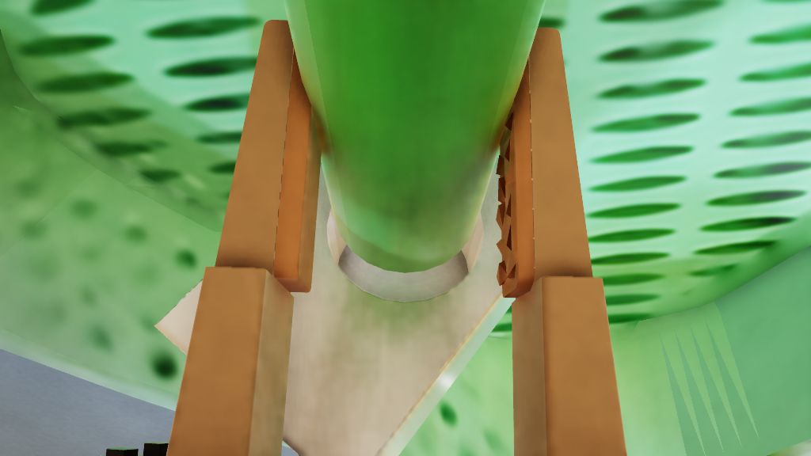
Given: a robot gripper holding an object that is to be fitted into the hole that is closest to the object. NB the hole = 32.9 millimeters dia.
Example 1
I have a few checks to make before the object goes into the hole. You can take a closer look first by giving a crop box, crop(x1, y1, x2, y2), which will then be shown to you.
crop(160, 0, 590, 430)
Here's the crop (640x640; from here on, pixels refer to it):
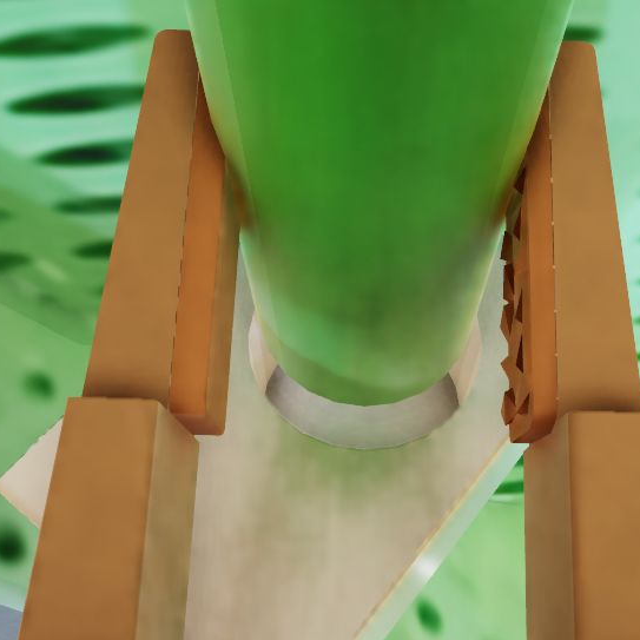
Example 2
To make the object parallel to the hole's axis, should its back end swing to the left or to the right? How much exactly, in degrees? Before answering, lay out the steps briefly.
Leading end at (365, 303)
50 mm back along its center line: (374, 66)
If it were straight, that would be at (380, 35)
The difference has a component of 4.0 px to the left
At about 11.1 px/mm, that's 4.0 / 11.1 = 0.4 mm
Its back end leans asin(0.4 / 50) = 0° that way
Final answer: 0°
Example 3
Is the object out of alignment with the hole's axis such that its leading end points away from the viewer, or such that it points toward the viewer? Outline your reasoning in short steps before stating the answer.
If it were straight, the object would be seen about 29° from end-on
It's seen about 25° from end-on
Its back end leans 29 - 25 = 4° toward the viewer, so its leading end points away from the viewer
Final answer: Away
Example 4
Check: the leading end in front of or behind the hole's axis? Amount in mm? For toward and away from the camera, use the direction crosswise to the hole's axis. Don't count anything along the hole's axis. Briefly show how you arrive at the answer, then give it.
Leading end at (365, 303), hole at (365, 338)
Gap along the axis ≈ 3.8 mm
Pushed straight in, it lands at (365, 315)
Its miss has a component of 22.9 px away from the viewer
Scale that way ≈ 6.2 px/mm
Offset = 22.9 / 6.2 = 3.7 mm
Final answer: Behind, 3.7 mm
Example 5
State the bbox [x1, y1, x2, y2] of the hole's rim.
[248, 240, 482, 449]
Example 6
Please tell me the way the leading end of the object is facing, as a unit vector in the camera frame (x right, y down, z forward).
[-0.01, 0.39, 0.92]
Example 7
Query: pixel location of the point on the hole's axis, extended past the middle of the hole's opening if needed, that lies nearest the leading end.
(366, 326)
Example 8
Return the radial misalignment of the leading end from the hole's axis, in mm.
3.7 mm
